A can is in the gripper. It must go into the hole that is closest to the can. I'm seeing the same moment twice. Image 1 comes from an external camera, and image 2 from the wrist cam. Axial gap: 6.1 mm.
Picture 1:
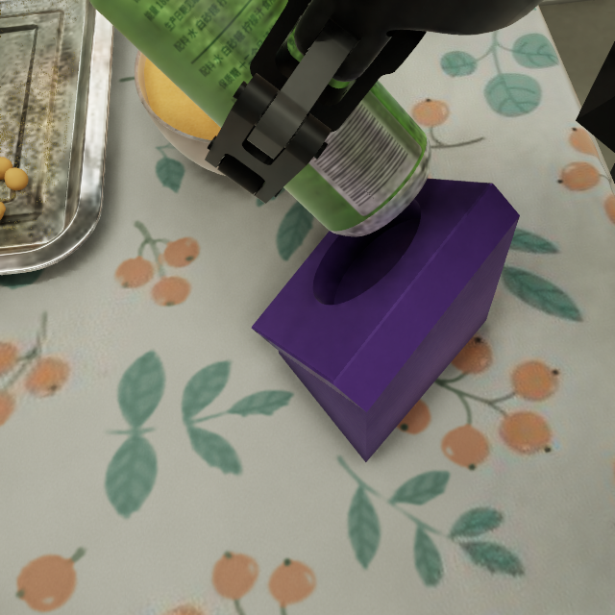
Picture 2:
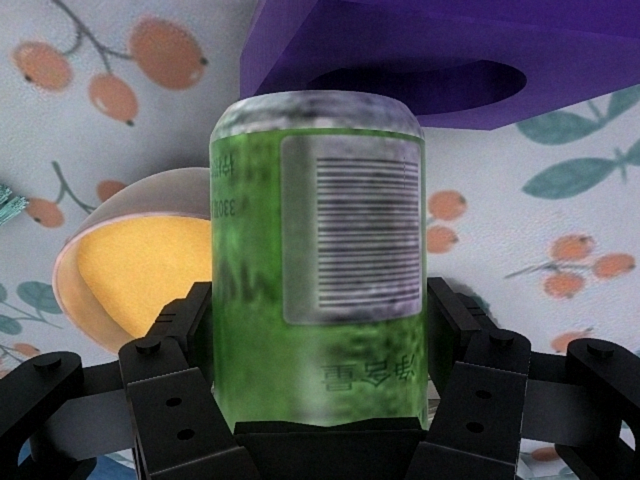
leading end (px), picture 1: (386, 193)
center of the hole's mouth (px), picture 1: (364, 249)
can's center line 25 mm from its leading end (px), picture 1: (348, 154)
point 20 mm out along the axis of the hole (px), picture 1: (333, 218)
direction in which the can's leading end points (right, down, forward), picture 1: [0.68, 0.59, 0.43]
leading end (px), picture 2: (317, 112)
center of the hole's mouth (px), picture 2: (411, 92)
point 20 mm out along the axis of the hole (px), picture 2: (411, 165)
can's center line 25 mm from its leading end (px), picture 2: (318, 205)
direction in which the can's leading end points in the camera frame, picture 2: [-0.01, -1.00, -0.02]
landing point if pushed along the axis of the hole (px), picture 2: (316, 90)
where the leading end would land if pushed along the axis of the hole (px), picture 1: (395, 202)

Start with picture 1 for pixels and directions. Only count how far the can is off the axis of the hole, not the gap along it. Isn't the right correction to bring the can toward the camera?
Yes

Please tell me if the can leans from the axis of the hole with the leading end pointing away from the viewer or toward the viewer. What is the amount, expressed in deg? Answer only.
0 deg

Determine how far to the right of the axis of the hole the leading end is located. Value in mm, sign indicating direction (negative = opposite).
23.3
